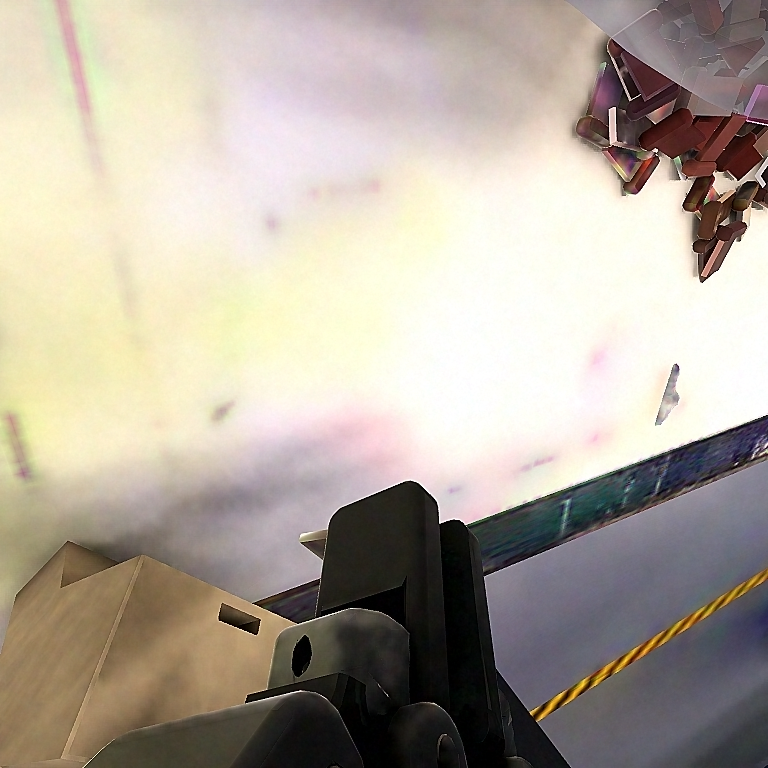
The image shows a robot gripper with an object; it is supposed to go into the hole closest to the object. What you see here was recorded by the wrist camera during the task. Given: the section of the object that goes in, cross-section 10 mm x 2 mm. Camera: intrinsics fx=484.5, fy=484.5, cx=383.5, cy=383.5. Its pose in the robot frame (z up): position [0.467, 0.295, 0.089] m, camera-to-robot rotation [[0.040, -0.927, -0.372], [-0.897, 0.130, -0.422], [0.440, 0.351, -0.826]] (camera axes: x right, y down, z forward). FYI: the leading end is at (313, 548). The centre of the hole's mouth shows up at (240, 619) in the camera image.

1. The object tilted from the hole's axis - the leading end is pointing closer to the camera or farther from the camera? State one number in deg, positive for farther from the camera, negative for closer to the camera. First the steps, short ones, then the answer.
Leading end at (313, 548)
10 mm back along its center line: (347, 543)
If it were straight, that would be at (347, 537)
The difference has a component of 1.3 px closer to the camera
At about 2.71 px/mm, that's 1.3 / 2.71 = 0.5 mm
Its rear end leans asin(0.5 / 10) = 3° that way, so its leading end points farther from the camera
Final answer: 3
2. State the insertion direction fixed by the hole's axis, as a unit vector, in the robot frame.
[-0.56, 0.60, -0.57]
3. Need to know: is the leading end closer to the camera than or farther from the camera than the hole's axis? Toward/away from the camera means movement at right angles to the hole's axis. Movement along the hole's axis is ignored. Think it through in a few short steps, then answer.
Leading end at (313, 548), hole at (240, 619)
Gap along the axis ≈ 16.5 mm
Pushed straight in, it lands at (262, 566)
Its miss has a component of 31.9 px farther from the camera
Scale that way ≈ 3.38 px/mm
Offset = 31.9 / 3.38 = 9.4 mm
Final answer: Farther
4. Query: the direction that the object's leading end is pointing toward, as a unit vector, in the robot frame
[-0.48, 0.56, -0.68]
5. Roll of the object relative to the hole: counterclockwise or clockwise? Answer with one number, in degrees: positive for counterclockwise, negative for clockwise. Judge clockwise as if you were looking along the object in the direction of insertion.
-5
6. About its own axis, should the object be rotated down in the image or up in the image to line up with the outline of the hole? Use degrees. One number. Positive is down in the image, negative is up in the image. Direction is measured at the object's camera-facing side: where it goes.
5
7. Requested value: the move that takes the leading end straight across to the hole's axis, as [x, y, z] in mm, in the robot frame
[-2.9, 7.5, 10.8]
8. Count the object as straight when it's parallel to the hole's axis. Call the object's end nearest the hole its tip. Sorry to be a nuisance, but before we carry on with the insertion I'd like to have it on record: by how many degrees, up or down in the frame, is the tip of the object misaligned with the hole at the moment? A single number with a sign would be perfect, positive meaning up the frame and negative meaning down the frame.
+8°
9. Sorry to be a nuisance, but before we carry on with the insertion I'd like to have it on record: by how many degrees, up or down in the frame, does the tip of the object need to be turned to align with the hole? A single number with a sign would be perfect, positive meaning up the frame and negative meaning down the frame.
-8°
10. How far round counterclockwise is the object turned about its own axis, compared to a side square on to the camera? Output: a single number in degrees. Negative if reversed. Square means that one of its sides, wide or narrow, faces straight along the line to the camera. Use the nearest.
-33
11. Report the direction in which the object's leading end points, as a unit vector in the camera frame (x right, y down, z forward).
[-0.82, 0.28, 0.50]
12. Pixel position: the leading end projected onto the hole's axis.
(295, 604)
